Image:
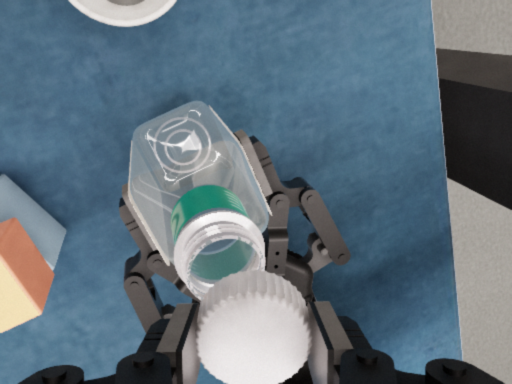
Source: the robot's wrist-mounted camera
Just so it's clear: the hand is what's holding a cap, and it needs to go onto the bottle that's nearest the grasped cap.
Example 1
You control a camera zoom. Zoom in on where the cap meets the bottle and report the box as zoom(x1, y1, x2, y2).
zoom(140, 174, 350, 384)
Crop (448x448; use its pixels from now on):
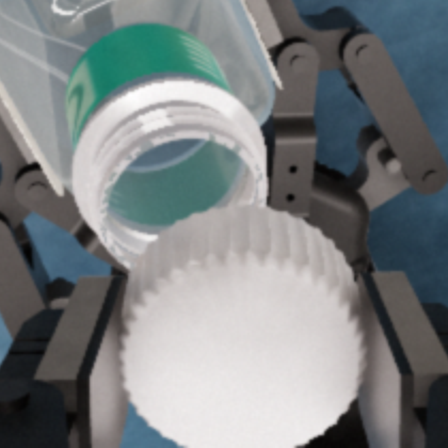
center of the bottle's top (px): [184, 208]
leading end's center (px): [241, 306]
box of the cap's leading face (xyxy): [123, 202, 359, 401]
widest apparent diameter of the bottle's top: 172 px
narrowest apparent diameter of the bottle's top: 146 px
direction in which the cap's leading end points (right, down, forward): [-0.01, -0.35, 0.94]
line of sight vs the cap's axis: 36°
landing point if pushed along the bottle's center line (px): [208, 222]
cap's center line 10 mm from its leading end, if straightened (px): [256, 346]

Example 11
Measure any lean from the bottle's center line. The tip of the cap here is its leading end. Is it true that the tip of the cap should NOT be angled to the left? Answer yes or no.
no

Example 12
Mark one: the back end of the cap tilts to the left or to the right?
left

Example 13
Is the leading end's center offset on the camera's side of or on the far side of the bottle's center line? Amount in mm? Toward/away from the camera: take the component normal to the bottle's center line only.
far side, 5 mm

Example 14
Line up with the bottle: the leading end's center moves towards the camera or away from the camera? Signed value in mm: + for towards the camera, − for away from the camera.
5

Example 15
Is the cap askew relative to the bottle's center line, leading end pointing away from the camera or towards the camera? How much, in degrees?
away, 4°

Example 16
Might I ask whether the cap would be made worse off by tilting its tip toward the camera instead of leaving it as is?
No

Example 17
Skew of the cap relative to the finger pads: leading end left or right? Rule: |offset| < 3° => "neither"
neither
